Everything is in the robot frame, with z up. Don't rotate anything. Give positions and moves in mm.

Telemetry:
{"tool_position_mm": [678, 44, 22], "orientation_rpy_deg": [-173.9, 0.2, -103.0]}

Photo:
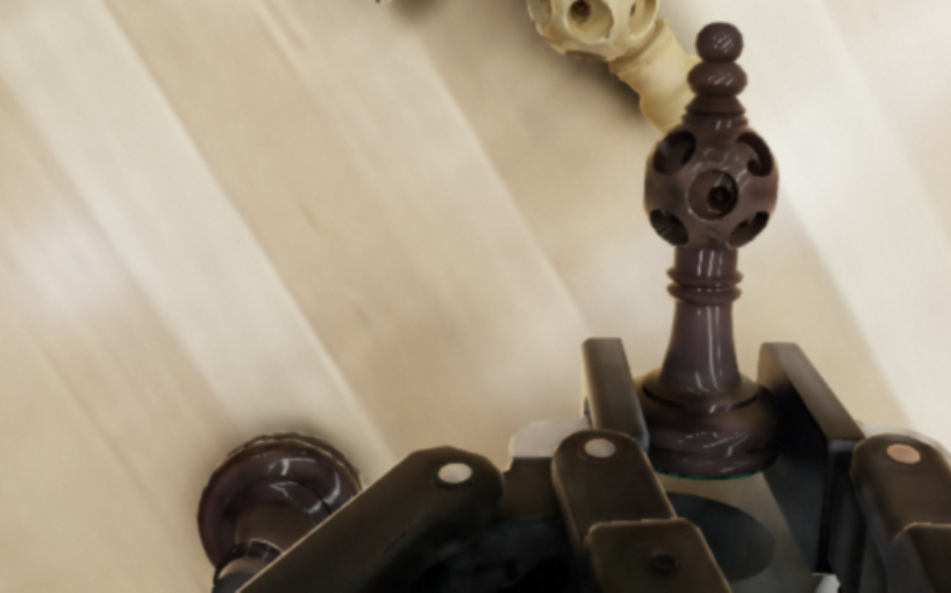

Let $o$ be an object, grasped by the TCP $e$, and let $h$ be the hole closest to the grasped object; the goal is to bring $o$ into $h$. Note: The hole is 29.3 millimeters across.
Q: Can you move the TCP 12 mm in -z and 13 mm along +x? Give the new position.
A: [691, 44, 10]
